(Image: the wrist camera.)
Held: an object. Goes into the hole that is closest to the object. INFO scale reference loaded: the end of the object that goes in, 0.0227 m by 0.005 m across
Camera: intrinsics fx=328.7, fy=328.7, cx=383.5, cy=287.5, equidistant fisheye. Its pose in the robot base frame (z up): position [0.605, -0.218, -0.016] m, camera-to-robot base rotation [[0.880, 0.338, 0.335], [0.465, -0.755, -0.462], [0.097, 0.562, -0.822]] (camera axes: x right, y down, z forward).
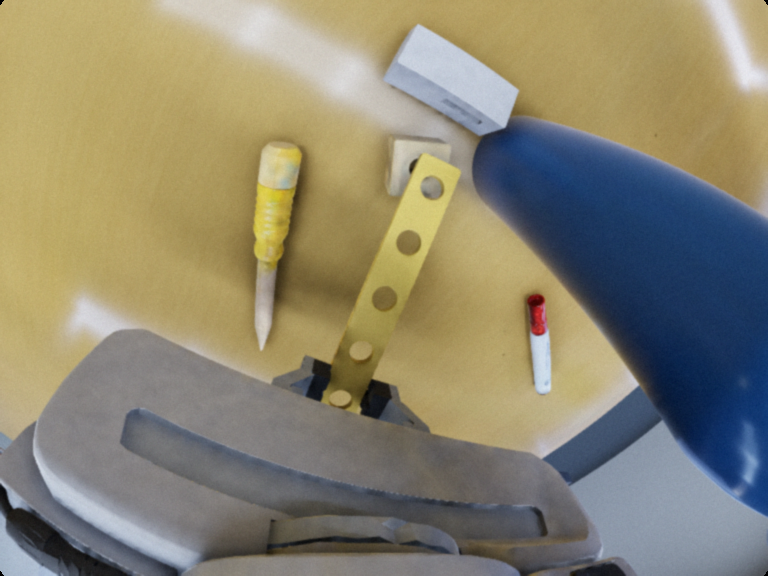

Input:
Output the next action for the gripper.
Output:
Twist the object 7° clockwise, as seen from its back end. Shift the object 6.3 mm closer to the camera. Then guide it straight in.
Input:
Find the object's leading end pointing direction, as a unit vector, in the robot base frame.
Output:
[0.01, 0.92, -0.40]
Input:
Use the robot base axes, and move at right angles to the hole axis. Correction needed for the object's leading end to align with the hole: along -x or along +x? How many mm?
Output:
-x, 2.6 mm
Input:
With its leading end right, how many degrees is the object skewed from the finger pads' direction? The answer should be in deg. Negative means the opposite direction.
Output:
0
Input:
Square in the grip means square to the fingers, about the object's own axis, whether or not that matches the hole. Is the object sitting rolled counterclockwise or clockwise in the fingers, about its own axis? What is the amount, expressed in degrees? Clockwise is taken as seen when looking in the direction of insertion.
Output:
clockwise, 2°
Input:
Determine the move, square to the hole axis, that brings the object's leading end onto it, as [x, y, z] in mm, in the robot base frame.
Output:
[-2.6, 2.2, 5.3]
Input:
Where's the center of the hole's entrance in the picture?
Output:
(462, 111)
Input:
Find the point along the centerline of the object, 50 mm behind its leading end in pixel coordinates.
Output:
(403, 250)
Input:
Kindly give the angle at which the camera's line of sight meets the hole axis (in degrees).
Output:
62°
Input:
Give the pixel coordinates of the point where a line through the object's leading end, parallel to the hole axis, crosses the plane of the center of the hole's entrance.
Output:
(460, 116)
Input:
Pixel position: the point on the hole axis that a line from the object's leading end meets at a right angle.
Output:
(442, 157)
